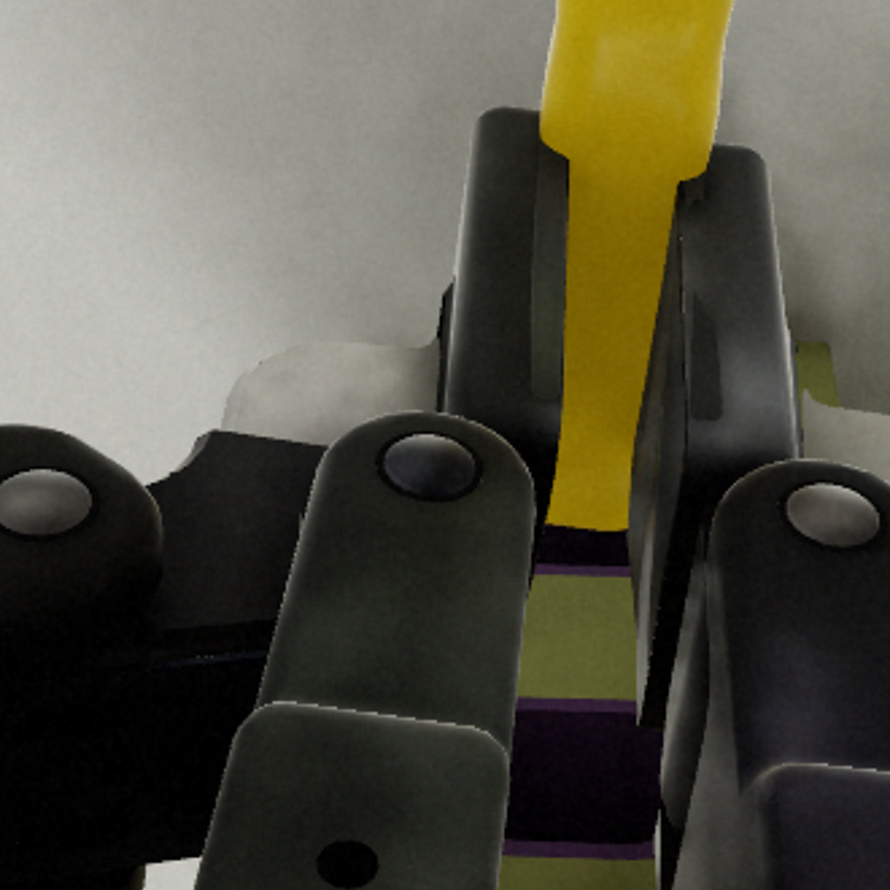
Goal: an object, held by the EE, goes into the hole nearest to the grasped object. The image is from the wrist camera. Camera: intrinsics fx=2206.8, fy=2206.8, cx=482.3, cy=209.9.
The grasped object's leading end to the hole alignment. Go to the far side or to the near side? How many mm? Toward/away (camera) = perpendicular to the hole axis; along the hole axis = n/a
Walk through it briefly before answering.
Leading end at (576, 498), hole at (574, 773)
Gap along the axis ≈ 22.1 mm
Pushed straight in, it lands at (577, 748)
Its miss has a component of 25.1 px to the far side
Scale that way ≈ 7.41 px/mm
Offset = 25.1 / 7.41 = 3.4 mm
Answer: 3.4 mm to the near side

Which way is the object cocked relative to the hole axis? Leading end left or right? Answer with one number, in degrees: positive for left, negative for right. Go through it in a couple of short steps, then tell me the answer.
Leading end at (576, 498)
30 mm back along its center line: (622, 148)
If it were straight, that would be at (575, 119)
The difference has a component of 46.2 px right
At about 14.36 px/mm, that's 46.2 / 14.36 = 3.2 mm
Its tail end leans asin(3.2 / 30) = 6° that way, so its leading end points left
Answer: 6

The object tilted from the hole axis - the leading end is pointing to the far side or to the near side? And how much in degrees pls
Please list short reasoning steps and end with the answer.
If it were straight, the object would be seen about 62° from end-on
It's seen about 53° from end-on
Its tail end leans 62 - 53 = 9° to the near side, so its leading end points to the far side
Answer: 9 degrees to the far side
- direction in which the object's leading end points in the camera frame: [-0.08, 0.86, 0.50]
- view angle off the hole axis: 55 degrees
